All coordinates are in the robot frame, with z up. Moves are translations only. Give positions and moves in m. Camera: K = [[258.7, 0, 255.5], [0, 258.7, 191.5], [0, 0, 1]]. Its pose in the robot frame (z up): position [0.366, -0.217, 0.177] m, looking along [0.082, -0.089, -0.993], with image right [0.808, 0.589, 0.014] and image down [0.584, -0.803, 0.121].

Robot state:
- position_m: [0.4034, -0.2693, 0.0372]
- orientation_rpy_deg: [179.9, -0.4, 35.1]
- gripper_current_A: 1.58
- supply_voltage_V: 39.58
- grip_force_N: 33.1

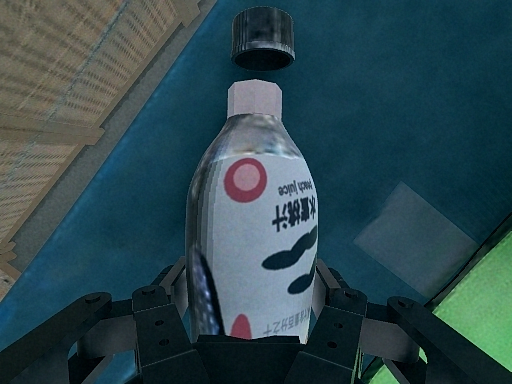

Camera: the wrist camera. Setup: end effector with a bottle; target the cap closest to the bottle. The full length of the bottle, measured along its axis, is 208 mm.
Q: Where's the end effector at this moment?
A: [0.4034, -0.2693, 0.0372]
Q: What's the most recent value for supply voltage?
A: 39.58 V
